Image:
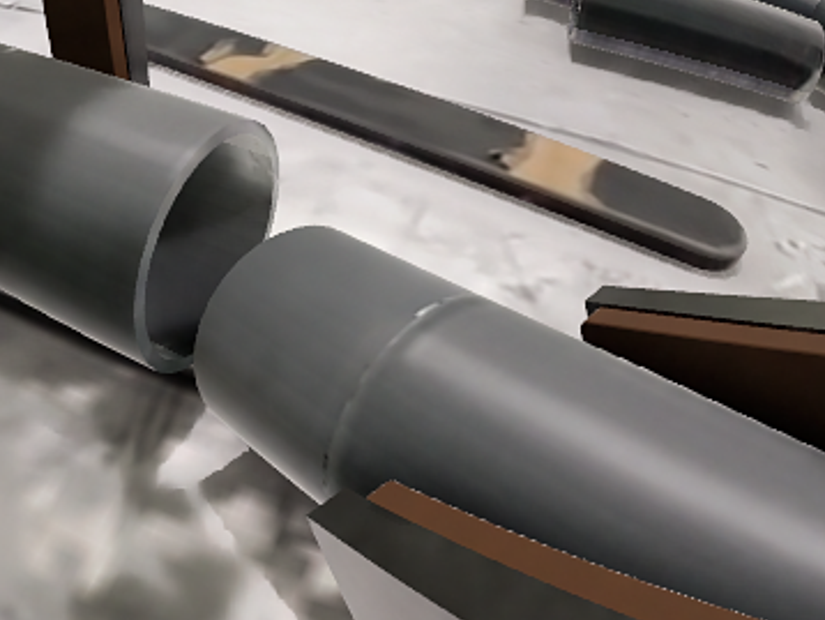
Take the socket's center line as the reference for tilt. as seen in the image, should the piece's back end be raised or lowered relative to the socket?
it should be raised.

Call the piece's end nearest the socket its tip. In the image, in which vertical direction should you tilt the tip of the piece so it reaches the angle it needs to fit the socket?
Down

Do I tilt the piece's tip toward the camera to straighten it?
Yes.

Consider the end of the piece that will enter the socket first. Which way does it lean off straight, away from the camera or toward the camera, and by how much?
Away from the camera, 28°

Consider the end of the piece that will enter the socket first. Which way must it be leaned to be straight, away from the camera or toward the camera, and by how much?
Toward the camera, 28°

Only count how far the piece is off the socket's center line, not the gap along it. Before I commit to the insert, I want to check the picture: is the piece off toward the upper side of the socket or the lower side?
It's off toward the lower side in the picture.

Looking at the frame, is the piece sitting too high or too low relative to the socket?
Too low
